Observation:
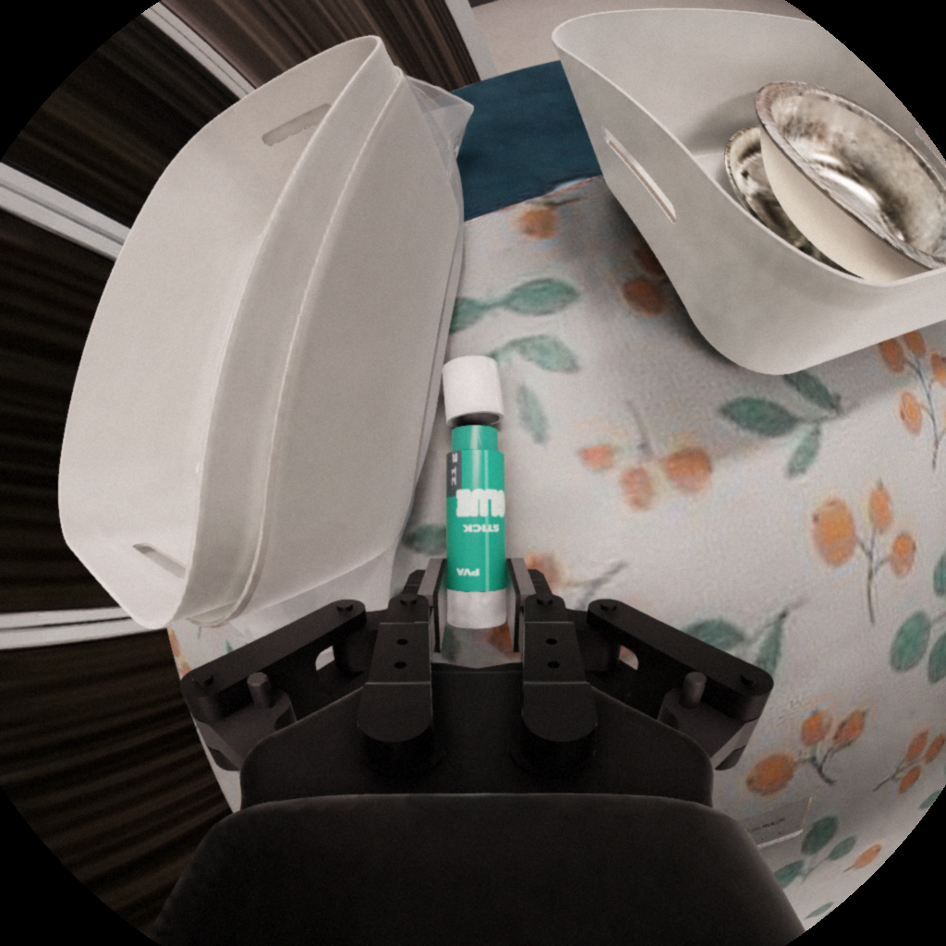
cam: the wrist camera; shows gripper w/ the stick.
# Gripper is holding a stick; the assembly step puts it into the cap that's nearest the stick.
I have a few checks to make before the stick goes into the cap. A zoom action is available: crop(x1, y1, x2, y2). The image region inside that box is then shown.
crop(380, 350, 630, 600)
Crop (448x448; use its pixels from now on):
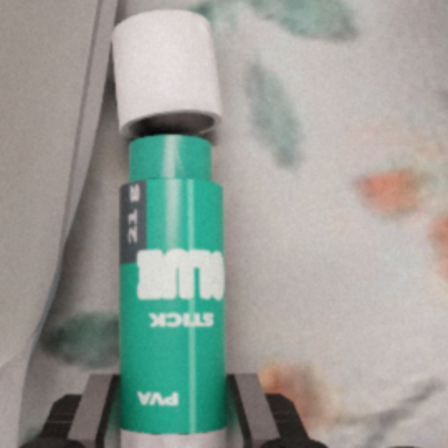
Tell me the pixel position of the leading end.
(170, 145)
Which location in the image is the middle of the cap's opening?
(171, 126)
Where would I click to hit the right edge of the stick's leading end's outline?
(212, 144)
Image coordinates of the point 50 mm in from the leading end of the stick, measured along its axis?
(172, 362)
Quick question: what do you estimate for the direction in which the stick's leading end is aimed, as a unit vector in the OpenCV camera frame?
[-0.01, -0.99, 0.15]
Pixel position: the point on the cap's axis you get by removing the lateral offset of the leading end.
(173, 143)
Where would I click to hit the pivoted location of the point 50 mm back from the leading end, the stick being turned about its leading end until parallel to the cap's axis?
(193, 360)
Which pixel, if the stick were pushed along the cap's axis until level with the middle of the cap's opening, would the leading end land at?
(168, 128)
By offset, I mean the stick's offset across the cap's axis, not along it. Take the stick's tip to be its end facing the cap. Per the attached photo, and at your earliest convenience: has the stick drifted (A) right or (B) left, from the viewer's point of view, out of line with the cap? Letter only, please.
B
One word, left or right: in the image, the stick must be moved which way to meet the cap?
right
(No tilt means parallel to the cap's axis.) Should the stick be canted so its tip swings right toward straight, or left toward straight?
Left
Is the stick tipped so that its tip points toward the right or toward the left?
Its tip points toward the right.
